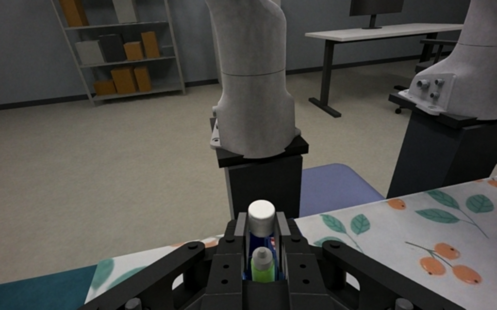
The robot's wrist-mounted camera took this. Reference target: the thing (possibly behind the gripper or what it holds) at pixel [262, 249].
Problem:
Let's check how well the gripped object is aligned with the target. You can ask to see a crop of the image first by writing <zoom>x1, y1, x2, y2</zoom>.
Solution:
<zoom>200, 190, 300, 290</zoom>
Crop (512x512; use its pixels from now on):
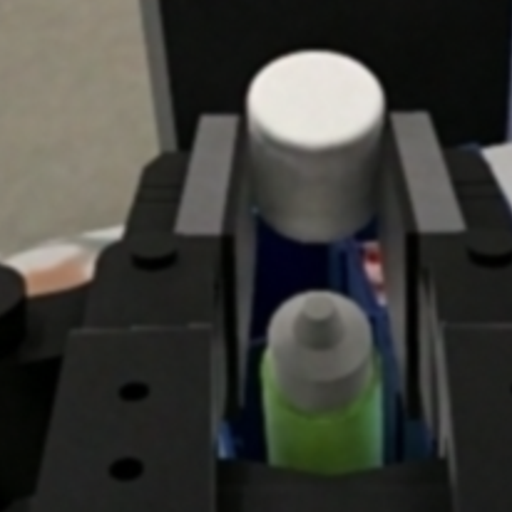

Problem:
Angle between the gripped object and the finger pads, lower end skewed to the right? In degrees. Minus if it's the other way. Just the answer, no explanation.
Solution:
0

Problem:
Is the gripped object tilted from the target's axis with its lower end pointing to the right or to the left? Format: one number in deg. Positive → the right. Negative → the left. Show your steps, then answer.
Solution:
Lower end at [316, 191]
10 mm back along its center line: [315, 140]
If it were straight, that would be at [313, 139]
The difference has a component of 2.0 px to the right
At about 7.46 px/mm, that's 2.0 / 7.46 = 0.3 mm
Its upper end leans asin(0.3 / 10) = 2° that way, so its lower end points to the left
Final answer: -2

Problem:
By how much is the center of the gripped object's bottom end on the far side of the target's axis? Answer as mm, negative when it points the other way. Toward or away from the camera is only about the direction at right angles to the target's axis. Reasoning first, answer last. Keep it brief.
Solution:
Lower end at [316, 191], target at [318, 306]
Gap along the axis ≈ 19.5 mm
Pushed straight on, it lands at [320, 285]
Its miss has a component of 21.1 px further from the camera
Scale that way ≈ 5.78 px/mm
Offset = 21.1 / 5.78 = 3.7 mm
Final answer: +3.7

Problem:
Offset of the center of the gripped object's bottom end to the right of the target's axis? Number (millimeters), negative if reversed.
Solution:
+0.5

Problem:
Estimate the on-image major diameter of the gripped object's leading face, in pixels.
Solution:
129 px

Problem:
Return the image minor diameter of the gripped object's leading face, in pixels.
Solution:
99 px

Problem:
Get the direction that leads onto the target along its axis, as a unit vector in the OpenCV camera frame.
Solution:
[0.06, 0.86, 0.51]

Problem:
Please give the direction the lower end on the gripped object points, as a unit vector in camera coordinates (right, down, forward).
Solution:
[0.04, 0.85, 0.52]
